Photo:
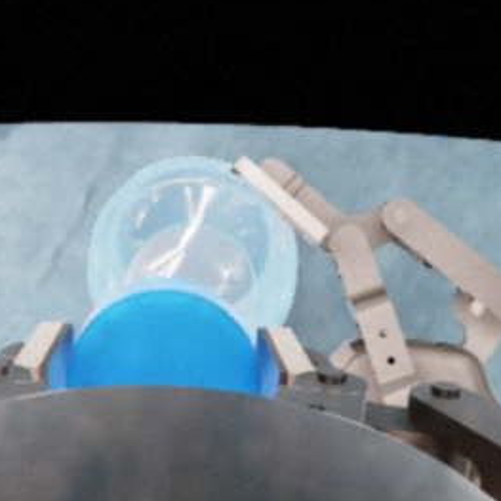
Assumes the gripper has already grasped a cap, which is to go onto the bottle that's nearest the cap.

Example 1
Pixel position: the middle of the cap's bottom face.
(164, 366)
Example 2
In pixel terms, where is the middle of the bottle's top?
(190, 295)
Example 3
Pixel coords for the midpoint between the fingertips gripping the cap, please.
(163, 377)
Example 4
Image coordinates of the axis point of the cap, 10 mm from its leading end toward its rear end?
(164, 377)
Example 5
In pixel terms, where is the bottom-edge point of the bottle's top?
(189, 361)
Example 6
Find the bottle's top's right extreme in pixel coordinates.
(258, 296)
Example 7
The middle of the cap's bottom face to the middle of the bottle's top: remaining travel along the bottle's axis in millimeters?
Unclear when looking along the axis: probably 13 to 35 mm. A look from the side would help.
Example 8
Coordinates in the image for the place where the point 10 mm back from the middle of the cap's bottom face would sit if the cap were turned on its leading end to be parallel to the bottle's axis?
(162, 377)
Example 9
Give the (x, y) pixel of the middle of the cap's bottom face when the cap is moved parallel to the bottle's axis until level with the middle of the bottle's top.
(168, 344)
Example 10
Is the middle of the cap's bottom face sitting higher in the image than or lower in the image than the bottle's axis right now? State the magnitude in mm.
13 mm lower
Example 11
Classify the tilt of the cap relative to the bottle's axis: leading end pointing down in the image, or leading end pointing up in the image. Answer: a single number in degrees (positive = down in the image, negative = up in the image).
0
